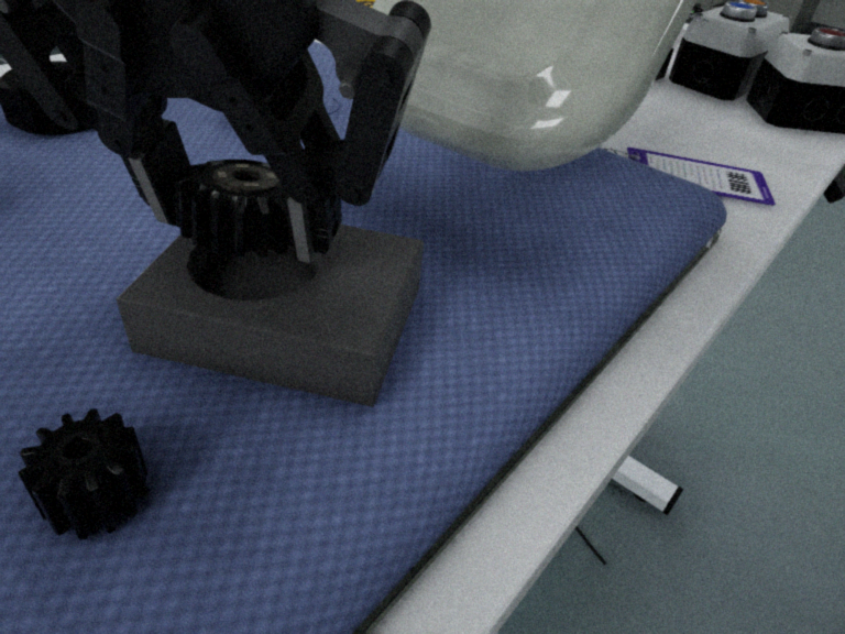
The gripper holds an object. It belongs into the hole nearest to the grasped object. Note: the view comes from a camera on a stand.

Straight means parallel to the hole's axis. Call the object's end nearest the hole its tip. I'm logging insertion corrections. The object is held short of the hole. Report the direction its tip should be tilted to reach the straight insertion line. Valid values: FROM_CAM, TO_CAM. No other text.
FROM_CAM
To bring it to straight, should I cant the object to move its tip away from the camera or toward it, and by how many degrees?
Tip away from the camera, 6°
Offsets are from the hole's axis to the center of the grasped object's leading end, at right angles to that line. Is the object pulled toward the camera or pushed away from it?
pushed
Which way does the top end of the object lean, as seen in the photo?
Right
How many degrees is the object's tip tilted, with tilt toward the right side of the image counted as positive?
-7°
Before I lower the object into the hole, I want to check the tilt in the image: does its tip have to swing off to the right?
Yes
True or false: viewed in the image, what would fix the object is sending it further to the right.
True
